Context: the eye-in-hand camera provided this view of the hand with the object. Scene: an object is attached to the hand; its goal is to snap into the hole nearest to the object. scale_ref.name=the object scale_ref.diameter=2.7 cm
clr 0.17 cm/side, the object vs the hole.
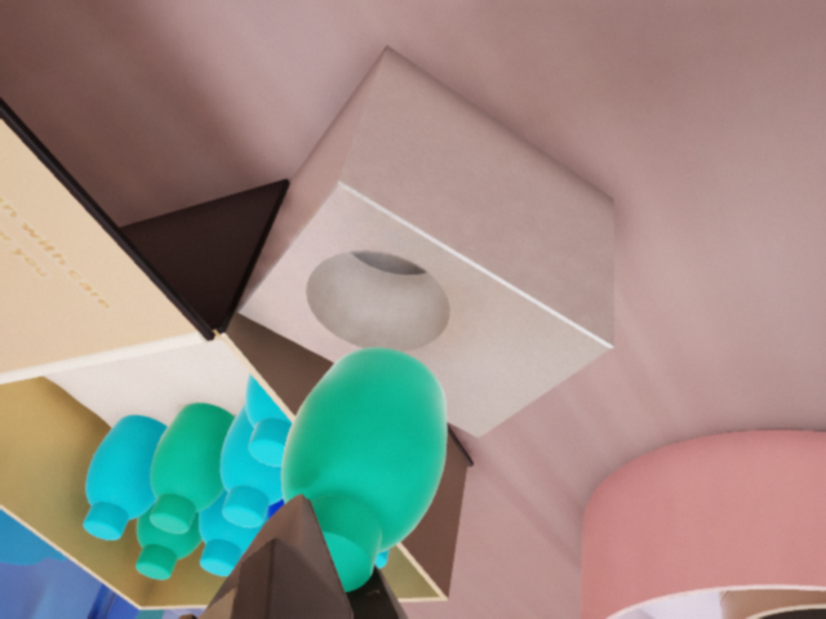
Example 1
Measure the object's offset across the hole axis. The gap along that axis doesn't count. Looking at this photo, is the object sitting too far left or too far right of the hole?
It's sitting too far right.
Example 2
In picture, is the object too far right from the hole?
Yes
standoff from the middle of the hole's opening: 23.4 mm
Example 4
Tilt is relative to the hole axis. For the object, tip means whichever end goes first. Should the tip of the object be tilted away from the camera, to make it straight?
No
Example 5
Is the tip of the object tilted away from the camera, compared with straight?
Yes
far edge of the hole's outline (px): (367, 349)
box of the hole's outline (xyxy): [306, 250, 450, 352]
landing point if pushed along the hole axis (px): (406, 305)
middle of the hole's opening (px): (377, 304)
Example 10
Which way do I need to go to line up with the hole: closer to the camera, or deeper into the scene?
Deeper into the scene.
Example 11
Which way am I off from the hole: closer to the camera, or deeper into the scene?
Closer to the camera.
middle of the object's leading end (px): (385, 395)
